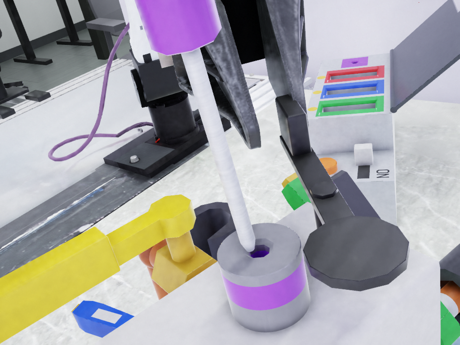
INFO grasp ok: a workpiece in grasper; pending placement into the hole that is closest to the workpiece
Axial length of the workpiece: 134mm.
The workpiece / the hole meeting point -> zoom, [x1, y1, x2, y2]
[200, 150, 340, 290]
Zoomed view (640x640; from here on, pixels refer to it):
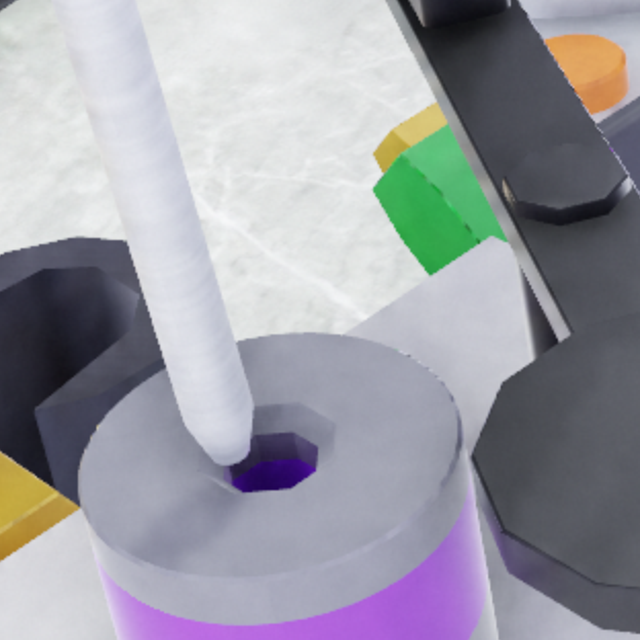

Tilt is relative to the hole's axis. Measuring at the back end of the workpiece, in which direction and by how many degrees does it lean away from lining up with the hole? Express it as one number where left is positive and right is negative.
+3°

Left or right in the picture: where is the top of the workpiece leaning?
Left

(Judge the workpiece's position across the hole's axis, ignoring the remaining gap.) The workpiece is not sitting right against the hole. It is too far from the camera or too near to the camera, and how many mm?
Too near to the camera, by 3 mm.

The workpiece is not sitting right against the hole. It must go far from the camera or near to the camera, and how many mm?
Far from the camera, by 3 mm.

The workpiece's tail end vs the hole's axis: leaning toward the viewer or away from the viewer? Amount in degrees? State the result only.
toward, 2 deg

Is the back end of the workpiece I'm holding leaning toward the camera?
Yes.

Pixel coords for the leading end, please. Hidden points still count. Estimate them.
(231, 454)

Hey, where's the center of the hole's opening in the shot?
(267, 447)

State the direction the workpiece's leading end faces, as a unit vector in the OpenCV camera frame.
[0.25, 0.82, 0.52]

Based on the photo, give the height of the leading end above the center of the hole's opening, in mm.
2 mm

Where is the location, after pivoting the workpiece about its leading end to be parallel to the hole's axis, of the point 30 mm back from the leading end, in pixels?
(146, 89)

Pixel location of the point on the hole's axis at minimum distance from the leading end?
(261, 421)

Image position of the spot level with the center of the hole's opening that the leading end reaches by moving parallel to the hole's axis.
(237, 481)
